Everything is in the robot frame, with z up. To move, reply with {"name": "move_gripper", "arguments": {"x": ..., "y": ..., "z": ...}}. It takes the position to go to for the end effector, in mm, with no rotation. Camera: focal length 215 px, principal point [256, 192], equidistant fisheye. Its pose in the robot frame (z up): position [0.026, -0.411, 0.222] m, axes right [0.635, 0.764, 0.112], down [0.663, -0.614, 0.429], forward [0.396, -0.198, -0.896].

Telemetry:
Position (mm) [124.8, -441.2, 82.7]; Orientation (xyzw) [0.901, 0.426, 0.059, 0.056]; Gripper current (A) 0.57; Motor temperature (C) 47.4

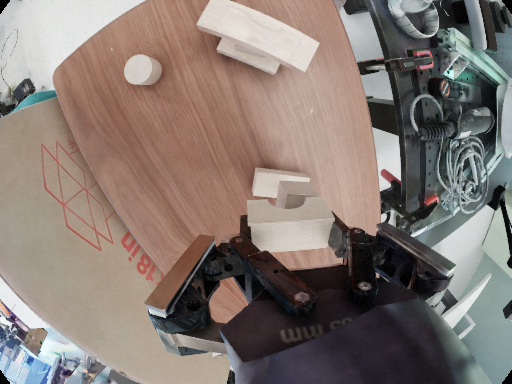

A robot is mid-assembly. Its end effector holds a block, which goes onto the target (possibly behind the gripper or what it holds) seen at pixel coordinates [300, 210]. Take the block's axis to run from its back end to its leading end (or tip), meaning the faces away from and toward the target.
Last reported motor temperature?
47.4 C

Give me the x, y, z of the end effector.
[124.8, -441.2, 82.7]

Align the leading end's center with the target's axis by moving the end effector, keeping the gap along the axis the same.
{"name": "move_gripper", "arguments": {"x": 134.5, "y": -430.6, "z": 82.7}}
